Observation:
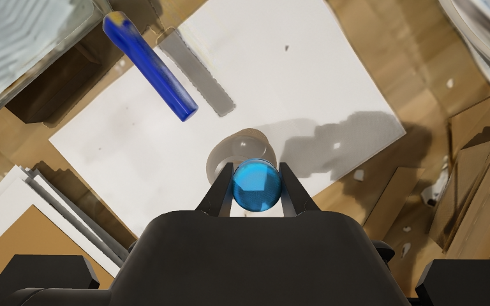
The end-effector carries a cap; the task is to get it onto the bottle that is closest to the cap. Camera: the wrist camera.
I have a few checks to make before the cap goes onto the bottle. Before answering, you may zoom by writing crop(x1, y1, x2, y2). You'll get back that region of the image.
crop(160, 120, 300, 260)
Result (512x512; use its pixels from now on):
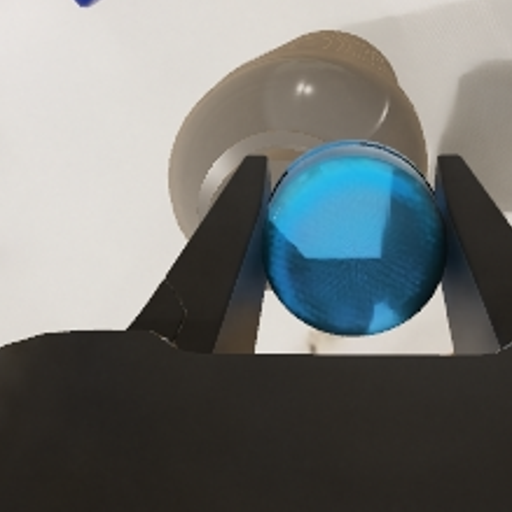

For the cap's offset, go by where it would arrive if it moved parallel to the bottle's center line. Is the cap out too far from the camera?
No

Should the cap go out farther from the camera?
Yes

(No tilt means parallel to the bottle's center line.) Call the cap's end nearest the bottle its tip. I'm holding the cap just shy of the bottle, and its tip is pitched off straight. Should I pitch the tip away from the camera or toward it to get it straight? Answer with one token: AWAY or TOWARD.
TOWARD

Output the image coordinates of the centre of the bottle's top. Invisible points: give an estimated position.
(275, 226)

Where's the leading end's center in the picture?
(352, 225)

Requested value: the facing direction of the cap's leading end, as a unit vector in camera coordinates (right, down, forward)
[0.02, -0.13, 0.99]

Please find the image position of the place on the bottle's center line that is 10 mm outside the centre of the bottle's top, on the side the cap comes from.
(271, 243)

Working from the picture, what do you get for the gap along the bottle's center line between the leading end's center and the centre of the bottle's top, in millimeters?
4.1

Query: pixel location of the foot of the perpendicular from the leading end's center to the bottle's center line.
(273, 233)

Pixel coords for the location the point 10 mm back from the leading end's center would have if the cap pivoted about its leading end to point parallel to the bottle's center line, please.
(353, 244)
